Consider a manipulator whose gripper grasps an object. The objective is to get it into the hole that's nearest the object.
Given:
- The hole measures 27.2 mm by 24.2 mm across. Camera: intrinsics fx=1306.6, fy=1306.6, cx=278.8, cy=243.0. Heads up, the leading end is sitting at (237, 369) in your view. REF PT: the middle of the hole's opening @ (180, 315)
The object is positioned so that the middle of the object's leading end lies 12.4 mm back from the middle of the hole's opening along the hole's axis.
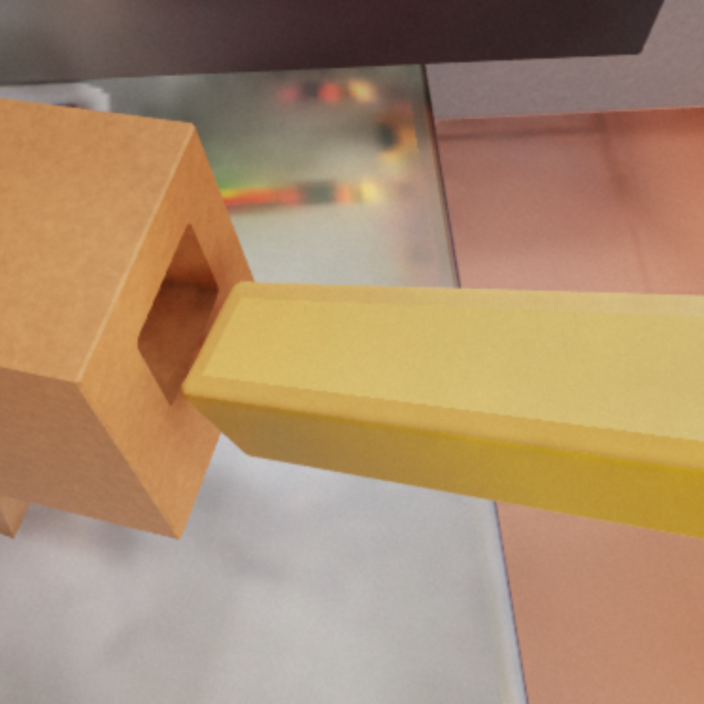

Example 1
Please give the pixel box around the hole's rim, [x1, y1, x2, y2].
[135, 219, 219, 408]

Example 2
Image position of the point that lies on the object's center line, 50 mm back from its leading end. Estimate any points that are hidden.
(467, 393)

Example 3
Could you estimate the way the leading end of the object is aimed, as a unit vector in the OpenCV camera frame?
[-0.76, -0.01, 0.65]

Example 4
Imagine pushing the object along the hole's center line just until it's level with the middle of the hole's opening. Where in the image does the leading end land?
(177, 357)

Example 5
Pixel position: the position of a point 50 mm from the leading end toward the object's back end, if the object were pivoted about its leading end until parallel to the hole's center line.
(504, 422)

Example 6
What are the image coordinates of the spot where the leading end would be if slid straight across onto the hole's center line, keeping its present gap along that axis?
(241, 326)

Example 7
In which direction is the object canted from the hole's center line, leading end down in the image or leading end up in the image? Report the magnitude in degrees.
down, 4 deg

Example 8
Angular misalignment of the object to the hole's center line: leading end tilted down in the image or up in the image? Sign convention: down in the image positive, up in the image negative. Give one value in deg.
4

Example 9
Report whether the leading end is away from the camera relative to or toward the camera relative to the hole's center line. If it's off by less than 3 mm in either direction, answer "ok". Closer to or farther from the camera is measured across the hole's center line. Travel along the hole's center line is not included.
ok

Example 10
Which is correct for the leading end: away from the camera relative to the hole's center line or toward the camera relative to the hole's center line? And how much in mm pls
away, 2.3 mm

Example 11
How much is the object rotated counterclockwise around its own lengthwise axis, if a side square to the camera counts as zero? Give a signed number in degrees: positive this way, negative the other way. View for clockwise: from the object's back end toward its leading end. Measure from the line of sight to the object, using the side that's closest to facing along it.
-28

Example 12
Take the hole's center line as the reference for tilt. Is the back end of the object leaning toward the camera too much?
Yes

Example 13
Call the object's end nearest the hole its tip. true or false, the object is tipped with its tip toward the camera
false
